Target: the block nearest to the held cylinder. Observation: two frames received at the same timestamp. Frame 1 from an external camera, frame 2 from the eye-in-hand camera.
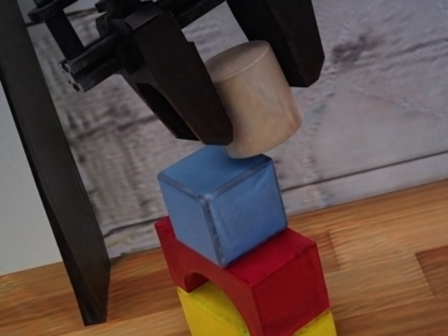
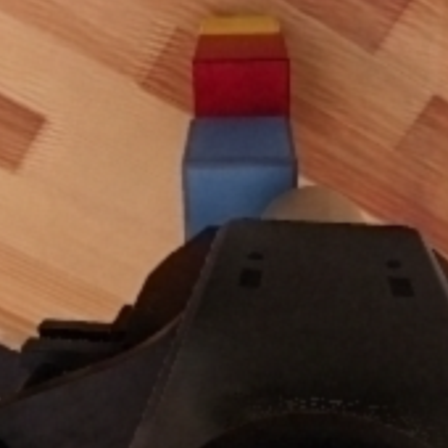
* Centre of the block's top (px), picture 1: [213, 164]
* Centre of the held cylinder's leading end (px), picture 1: [264, 135]
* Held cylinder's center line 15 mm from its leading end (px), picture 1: [245, 97]
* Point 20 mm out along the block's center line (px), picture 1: [199, 113]
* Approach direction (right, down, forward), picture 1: [0.23, 0.84, 0.50]
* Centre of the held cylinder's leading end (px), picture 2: [312, 239]
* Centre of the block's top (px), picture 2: [240, 212]
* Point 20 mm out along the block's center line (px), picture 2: [240, 261]
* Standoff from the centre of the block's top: 4 mm
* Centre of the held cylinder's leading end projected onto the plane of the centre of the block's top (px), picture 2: [310, 230]
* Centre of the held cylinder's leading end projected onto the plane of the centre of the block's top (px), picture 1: [266, 145]
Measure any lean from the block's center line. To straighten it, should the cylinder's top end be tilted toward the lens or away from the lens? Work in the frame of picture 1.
Toward the lens, 7 degrees.
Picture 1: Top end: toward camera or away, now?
away
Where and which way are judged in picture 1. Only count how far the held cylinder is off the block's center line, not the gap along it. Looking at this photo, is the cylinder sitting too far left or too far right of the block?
It's sitting too far right.
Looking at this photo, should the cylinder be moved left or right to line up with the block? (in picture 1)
It should be moved left.
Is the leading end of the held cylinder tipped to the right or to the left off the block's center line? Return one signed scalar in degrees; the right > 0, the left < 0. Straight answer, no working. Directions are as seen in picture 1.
+11
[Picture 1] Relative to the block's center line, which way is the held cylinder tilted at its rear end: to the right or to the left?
Left
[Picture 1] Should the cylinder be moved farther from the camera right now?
No
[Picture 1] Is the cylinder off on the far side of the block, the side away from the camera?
Yes
